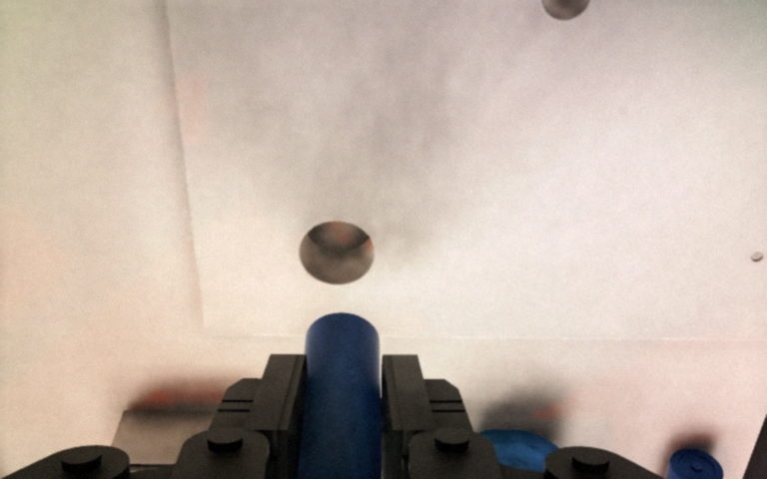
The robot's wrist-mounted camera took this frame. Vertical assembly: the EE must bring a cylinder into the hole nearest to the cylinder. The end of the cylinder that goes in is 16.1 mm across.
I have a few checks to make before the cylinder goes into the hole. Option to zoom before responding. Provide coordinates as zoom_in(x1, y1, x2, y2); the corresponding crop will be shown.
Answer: zoom_in(160, 109, 530, 479)
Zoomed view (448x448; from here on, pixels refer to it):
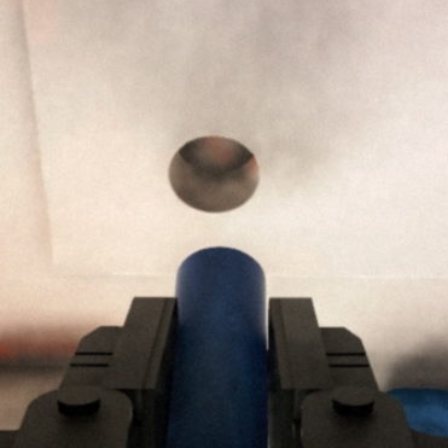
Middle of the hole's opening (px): (214, 175)
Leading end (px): (221, 279)
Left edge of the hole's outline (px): (168, 172)
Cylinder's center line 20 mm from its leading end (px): (217, 363)
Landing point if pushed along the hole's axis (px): (223, 222)
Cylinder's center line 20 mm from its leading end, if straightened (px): (217, 358)
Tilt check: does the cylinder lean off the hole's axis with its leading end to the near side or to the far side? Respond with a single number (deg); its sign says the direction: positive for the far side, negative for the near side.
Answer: -3.3
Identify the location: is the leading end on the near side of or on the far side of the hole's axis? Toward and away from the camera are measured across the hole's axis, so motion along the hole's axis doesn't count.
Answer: Far side
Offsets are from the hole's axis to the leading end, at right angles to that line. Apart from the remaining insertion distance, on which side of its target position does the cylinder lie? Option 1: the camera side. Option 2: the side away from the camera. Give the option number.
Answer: 2
